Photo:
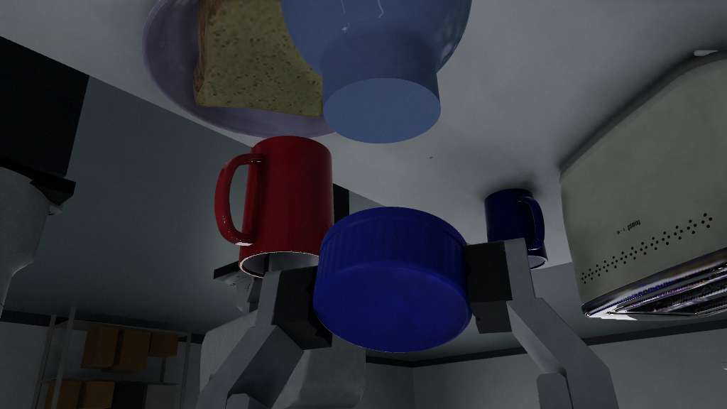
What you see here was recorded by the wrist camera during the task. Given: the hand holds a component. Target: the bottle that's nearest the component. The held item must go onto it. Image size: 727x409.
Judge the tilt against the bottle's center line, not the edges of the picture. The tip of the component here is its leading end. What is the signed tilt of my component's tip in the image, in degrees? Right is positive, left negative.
5°
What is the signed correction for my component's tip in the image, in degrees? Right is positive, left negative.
-5°
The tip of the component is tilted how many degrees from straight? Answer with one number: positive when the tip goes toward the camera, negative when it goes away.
-22°
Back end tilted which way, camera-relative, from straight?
Toward the camera.
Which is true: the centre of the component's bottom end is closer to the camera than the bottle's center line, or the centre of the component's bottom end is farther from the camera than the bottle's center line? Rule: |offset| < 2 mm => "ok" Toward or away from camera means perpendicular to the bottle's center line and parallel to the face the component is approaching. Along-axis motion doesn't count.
Farther
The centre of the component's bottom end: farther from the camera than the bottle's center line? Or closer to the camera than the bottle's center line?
Farther
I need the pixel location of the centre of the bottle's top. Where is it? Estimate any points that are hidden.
(382, 114)
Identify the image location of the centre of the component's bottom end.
(394, 258)
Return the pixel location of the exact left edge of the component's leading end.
(321, 256)
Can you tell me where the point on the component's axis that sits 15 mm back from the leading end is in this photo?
(391, 304)
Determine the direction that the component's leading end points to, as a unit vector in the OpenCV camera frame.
[0.09, -0.70, 0.71]
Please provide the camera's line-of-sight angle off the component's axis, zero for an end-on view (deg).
50 deg
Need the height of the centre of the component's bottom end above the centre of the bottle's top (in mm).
43 mm
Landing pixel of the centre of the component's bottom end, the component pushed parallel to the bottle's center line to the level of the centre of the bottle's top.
(387, 124)
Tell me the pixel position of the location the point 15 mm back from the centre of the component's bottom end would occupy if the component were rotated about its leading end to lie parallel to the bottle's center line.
(397, 313)
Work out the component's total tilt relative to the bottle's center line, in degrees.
23 deg
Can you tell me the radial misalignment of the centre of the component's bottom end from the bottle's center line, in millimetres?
6 mm
